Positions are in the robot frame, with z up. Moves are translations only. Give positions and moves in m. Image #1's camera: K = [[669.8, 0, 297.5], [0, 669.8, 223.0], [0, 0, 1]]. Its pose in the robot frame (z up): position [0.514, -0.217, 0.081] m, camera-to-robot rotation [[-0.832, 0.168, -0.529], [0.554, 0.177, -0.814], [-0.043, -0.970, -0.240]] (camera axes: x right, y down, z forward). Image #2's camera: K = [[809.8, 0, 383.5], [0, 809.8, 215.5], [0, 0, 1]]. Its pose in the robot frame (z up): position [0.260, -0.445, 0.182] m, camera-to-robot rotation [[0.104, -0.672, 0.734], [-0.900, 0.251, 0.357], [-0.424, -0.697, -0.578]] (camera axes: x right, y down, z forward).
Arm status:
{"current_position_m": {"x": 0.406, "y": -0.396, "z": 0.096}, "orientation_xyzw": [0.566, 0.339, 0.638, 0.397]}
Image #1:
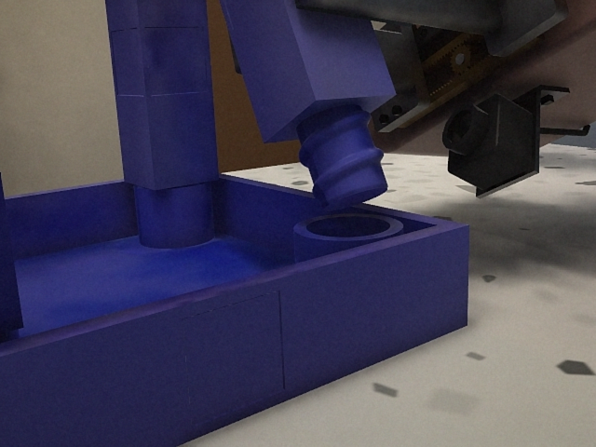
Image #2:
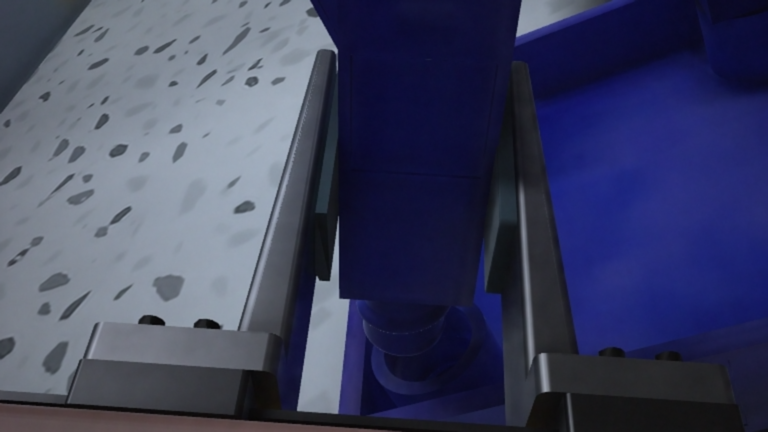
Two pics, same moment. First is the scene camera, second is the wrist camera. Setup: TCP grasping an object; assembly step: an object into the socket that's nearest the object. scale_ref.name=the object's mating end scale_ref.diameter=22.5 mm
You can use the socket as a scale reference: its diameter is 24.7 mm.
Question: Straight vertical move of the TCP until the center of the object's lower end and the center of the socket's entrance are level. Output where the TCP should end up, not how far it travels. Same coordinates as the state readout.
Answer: {"x": 0.406, "y": -0.396, "z": 0.088}
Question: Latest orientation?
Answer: [0.566, 0.339, 0.638, 0.397]
